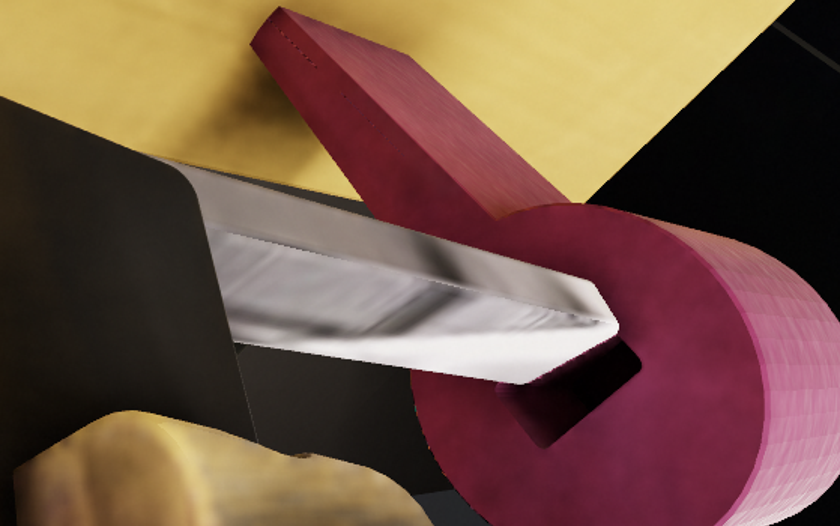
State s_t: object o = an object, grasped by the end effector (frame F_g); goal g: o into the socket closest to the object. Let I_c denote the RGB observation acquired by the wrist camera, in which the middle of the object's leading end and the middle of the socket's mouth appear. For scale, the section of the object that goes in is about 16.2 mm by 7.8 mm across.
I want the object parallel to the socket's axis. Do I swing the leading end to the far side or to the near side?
Far side
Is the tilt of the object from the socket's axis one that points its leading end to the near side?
Yes
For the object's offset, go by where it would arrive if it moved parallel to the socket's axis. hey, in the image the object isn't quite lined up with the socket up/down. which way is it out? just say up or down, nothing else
up
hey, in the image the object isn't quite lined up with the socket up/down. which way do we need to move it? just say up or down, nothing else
down
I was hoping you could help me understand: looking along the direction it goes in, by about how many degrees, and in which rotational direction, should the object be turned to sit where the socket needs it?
10° counterclockwise
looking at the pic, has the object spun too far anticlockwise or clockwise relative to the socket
clockwise
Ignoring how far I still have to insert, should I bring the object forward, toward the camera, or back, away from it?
I should bring it back.
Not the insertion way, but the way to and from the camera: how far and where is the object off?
1 mm too close to the camera
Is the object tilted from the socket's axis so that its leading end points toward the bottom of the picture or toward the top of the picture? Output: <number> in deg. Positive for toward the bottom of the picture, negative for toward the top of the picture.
5
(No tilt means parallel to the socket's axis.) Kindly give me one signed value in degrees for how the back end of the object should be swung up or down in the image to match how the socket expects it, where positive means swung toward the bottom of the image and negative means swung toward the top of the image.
+5°
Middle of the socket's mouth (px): (564, 377)
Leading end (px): (561, 333)
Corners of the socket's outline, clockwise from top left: (491, 389), (587, 302), (646, 365), (542, 452)
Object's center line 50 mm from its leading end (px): (335, 283)
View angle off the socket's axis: 24 deg
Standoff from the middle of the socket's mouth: 3 mm
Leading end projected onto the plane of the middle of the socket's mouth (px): (569, 334)
